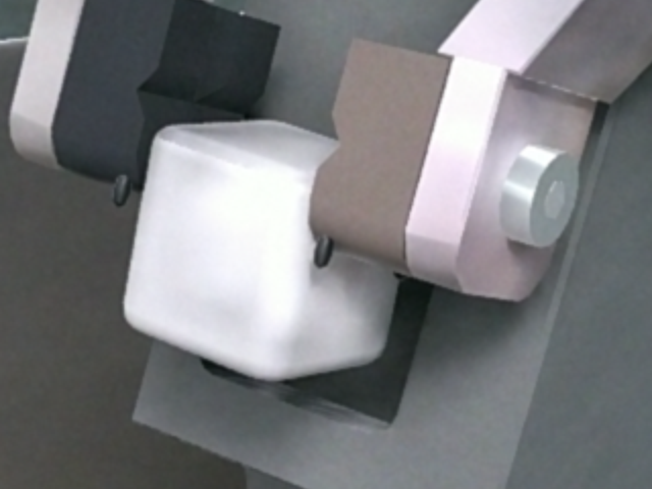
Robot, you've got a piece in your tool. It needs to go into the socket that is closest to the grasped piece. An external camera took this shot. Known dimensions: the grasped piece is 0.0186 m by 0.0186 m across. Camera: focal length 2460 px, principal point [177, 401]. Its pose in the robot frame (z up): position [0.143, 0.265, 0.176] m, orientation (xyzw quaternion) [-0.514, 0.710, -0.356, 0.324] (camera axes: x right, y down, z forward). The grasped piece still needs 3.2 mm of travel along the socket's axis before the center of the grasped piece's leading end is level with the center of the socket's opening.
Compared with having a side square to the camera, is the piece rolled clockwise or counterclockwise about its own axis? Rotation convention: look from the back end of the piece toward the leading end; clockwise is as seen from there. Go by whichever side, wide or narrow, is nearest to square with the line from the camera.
Clockwise

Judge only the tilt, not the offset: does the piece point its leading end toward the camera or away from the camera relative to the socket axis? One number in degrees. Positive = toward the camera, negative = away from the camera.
1.2

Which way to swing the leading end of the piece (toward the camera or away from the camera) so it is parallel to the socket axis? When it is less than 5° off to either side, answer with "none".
none

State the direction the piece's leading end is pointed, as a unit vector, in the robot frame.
[0.52, -0.77, -0.37]

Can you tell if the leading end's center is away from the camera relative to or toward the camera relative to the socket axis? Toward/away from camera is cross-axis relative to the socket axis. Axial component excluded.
Toward

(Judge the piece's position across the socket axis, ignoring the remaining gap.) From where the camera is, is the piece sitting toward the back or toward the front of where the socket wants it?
front

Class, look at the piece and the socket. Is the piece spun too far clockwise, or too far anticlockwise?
clockwise

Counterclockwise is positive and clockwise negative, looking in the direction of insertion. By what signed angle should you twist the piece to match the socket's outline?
+1.6°

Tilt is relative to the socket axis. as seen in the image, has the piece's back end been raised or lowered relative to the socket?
it's been lowered.

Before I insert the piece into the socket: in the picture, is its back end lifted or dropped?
Dropped

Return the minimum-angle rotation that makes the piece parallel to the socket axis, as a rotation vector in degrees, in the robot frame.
[8, 6, 0]

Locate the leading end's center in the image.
[332, 239]

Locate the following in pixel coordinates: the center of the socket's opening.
[322, 282]

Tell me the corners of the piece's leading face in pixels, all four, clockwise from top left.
[275, 116], [431, 167], [390, 364], [239, 305]

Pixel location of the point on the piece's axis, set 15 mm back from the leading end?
[229, 251]

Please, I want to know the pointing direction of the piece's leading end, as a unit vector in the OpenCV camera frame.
[0.64, -0.12, 0.76]

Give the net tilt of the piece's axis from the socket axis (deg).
10.2°
